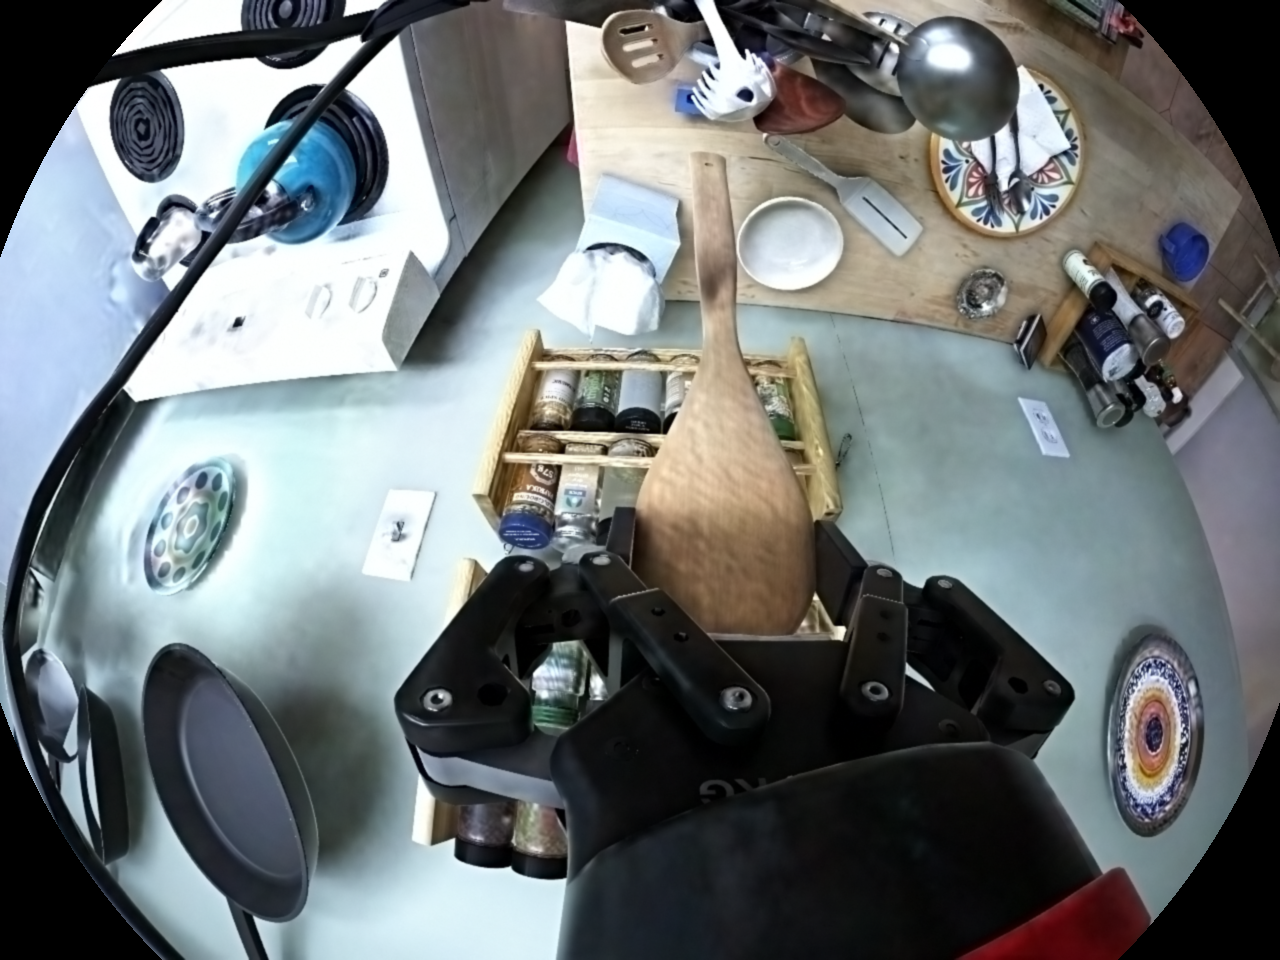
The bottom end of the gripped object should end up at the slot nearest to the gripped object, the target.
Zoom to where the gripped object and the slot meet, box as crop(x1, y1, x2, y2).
crop(620, 70, 800, 250)
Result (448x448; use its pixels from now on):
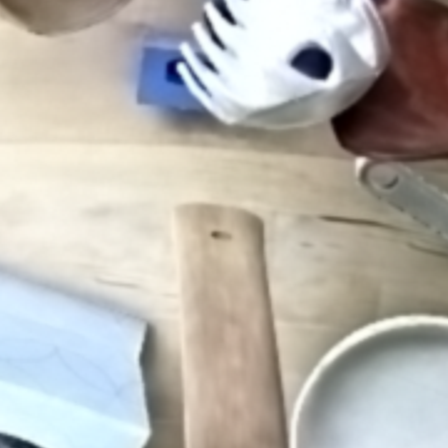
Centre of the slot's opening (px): (201, 74)
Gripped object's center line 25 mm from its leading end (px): (219, 250)
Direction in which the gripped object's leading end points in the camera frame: [0.07, -0.90, 0.43]
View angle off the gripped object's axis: 25 deg
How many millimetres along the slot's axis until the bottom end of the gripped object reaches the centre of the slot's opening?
Hard to tell from nearly end-on: probably 206 to 265 mm. A look from the side would settle it.
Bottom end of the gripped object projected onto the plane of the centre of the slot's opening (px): (193, 79)
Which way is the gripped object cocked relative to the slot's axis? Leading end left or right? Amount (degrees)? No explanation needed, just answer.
0 deg
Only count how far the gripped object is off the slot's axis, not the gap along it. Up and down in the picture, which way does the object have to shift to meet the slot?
Up
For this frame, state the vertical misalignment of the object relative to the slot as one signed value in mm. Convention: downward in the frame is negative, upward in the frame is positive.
-2 mm
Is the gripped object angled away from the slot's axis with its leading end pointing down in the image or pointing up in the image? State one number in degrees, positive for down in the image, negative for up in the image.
-7
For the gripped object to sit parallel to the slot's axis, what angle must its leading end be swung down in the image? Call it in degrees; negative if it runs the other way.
7
